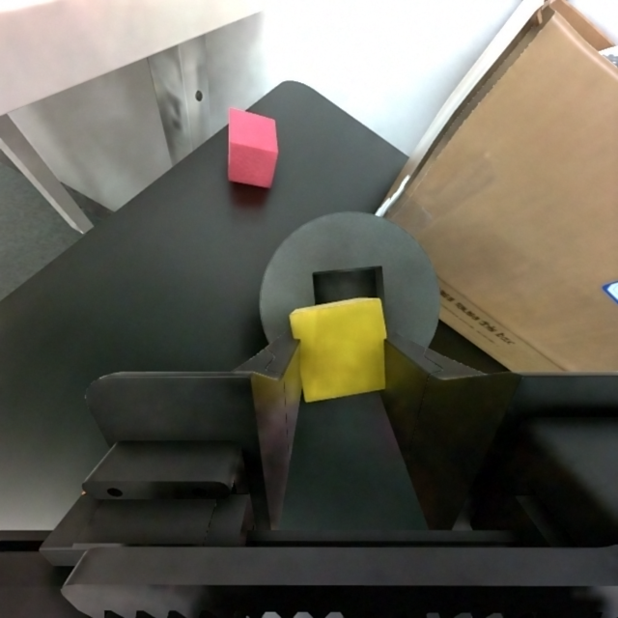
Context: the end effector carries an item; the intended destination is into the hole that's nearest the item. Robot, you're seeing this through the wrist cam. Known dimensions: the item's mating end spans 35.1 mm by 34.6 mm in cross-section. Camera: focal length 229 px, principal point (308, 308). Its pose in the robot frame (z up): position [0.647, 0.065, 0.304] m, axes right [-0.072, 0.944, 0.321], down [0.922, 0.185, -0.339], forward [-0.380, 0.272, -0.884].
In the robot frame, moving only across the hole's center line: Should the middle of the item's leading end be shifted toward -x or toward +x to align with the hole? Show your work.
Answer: Move to the right ≈ 9.2 mm, along [-0.07, 0.94, 0.32]
Move toward the bottom of the picture ≈ -17.1 mm, along [0.91, 0.20, -0.37]
x: 9.2 × -0.07 + -17.1 × 0.91 = -16.2 mm
Final answer: -x
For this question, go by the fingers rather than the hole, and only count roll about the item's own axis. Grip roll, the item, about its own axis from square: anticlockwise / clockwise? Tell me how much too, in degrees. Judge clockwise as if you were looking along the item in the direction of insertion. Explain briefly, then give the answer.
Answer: Across its leading end, its midline runs from (300, 341) to (365, 329)
Square in the fingers, that would run from (300, 335) to (366, 335)
So it's rolled about 10° anticlockwise
Final answer: anticlockwise, 10 degrees
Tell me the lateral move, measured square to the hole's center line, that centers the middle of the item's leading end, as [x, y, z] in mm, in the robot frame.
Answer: [-16.1, 5.3, 9.3]
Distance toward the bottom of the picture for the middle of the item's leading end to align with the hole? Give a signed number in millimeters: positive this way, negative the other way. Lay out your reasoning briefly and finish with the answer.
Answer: Leading end at (332, 335), hole at (350, 303)
Gap along the axis ≈ 1.0 mm
Pushed straight in, it lands at (332, 335)
Its miss has a component of 31.9 px toward the bottom of the picture
Scale that way ≈ 1.87 px/mm
Offset = 31.9 / 1.87 = 17.1 mm
Final answer: -17.1
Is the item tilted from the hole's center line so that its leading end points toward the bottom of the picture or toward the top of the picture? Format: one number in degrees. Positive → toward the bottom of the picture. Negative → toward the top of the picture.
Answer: -1
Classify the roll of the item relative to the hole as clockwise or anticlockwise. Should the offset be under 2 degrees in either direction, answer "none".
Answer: anticlockwise
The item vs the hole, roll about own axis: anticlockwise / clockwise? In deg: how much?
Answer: anticlockwise, 5 degrees
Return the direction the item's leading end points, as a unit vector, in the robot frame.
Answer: [-0.43, 0.27, -0.86]
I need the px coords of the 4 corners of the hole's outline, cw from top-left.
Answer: (311, 272), (382, 265), (387, 334), (318, 340)
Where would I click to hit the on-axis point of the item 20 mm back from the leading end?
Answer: (337, 343)
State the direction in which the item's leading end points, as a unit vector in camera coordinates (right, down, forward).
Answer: [0.01, -0.06, 1.00]
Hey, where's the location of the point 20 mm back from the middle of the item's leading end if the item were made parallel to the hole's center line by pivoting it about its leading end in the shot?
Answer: (337, 342)
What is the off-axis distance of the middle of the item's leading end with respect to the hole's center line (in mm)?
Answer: 19.4 mm
